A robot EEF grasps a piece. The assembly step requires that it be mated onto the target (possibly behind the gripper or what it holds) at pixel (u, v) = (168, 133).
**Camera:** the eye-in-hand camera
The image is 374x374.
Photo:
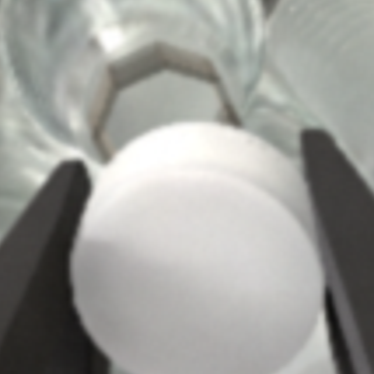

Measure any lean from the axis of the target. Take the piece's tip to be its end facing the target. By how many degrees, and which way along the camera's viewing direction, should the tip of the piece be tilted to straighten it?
6° toward the camera

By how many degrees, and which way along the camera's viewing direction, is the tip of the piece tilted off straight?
6° away from the camera

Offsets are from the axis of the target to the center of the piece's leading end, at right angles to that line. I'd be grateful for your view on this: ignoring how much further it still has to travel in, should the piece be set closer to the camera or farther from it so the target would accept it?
closer

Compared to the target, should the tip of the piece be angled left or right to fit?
Left.

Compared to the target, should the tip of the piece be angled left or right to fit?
Left.

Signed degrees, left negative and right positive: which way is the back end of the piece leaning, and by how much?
-12°
